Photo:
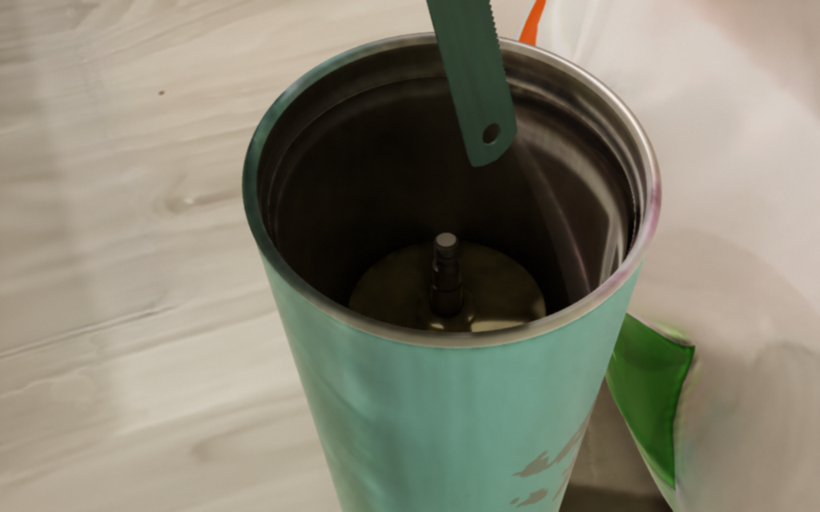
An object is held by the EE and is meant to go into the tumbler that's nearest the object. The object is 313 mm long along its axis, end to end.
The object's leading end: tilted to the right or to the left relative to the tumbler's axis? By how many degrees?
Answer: 13° right
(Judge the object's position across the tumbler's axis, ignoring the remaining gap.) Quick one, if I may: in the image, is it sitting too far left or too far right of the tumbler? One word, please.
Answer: right
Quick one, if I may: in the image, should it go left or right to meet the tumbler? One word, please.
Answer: left
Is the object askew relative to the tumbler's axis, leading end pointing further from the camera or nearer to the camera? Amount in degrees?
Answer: 1° nearer
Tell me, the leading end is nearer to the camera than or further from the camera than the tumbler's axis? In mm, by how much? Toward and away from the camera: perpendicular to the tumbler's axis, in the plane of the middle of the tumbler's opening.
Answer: 1.6 mm nearer
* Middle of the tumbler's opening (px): [451, 167]
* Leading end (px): [493, 160]
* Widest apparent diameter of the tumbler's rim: 397 px
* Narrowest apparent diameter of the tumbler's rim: 294 px
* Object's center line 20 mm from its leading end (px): [477, 91]
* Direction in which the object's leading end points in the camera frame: [0.23, 0.64, 0.74]
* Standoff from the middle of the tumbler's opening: 4.9 mm
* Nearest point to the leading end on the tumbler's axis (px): [452, 152]
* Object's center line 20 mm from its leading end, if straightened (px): [500, 92]
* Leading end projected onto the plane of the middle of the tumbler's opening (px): [492, 175]
